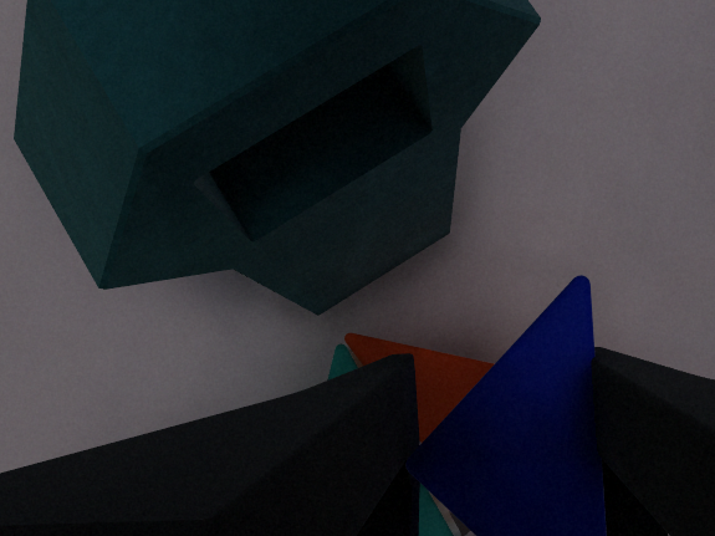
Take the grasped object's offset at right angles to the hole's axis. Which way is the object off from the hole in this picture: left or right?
right

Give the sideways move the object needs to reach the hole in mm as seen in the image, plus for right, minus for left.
-1.9 mm

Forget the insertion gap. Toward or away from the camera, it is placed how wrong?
Too far away from the camera

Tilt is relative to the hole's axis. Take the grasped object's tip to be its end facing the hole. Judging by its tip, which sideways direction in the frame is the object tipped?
Left

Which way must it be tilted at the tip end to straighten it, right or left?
right
